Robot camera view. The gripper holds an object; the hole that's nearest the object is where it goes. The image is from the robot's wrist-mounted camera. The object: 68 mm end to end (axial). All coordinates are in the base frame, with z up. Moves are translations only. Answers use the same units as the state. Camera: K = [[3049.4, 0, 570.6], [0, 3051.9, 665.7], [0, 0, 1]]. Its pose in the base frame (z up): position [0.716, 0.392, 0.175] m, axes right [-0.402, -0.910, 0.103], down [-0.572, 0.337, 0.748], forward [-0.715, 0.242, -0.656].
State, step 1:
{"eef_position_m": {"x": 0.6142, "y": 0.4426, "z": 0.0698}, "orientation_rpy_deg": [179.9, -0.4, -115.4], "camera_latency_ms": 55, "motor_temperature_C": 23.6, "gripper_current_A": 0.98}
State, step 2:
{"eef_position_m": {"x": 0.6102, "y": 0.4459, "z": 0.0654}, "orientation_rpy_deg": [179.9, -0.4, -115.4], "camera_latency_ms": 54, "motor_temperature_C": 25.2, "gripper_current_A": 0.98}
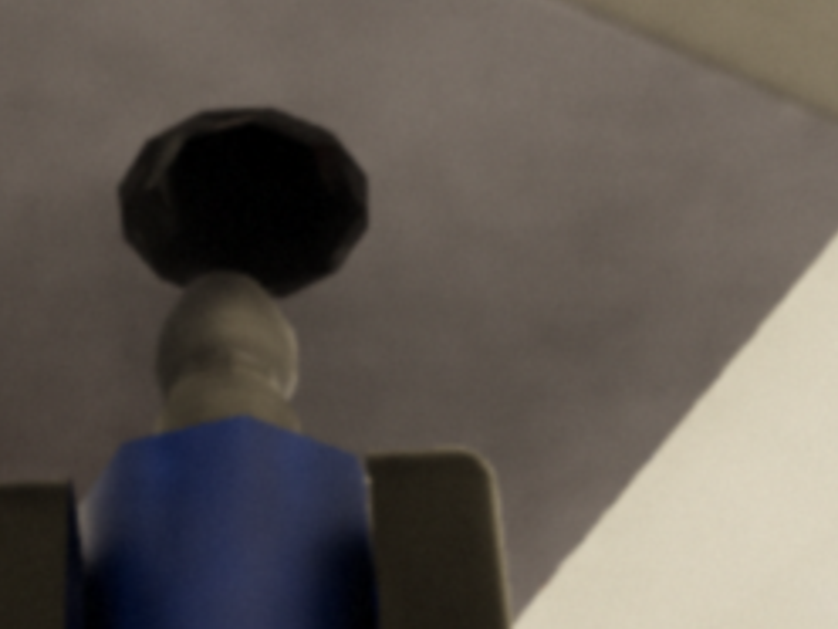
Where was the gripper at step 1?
{"x": 0.6142, "y": 0.4426, "z": 0.0698}

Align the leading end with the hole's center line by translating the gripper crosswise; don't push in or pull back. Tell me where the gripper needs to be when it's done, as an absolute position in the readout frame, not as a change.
{"x": 0.6074, "y": 0.4457, "z": 0.0654}
